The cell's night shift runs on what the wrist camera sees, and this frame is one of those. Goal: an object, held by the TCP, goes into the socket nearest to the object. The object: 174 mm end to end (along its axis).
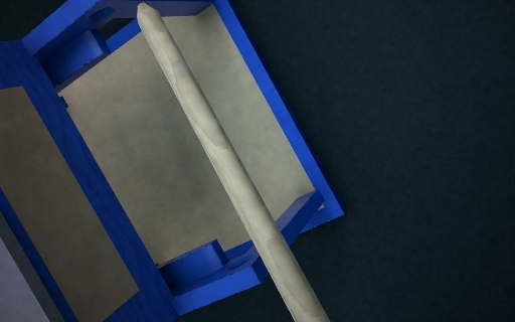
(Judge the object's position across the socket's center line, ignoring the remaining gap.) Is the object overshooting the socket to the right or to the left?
right
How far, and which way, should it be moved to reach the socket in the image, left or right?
15 mm left
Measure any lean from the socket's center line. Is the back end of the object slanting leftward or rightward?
It slants leftward.
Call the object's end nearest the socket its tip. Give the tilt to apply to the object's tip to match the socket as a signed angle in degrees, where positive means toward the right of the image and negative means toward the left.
-2°
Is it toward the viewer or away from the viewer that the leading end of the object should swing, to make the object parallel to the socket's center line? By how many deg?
toward, 27°
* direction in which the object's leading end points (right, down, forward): [-0.45, -0.80, 0.40]
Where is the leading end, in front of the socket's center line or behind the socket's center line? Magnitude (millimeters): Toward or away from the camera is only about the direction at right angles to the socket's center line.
in front, 14 mm
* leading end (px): (141, 5)
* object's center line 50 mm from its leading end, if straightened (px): (208, 124)
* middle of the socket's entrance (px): (100, 14)
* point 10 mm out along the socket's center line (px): (113, 37)
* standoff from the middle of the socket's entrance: 8 mm
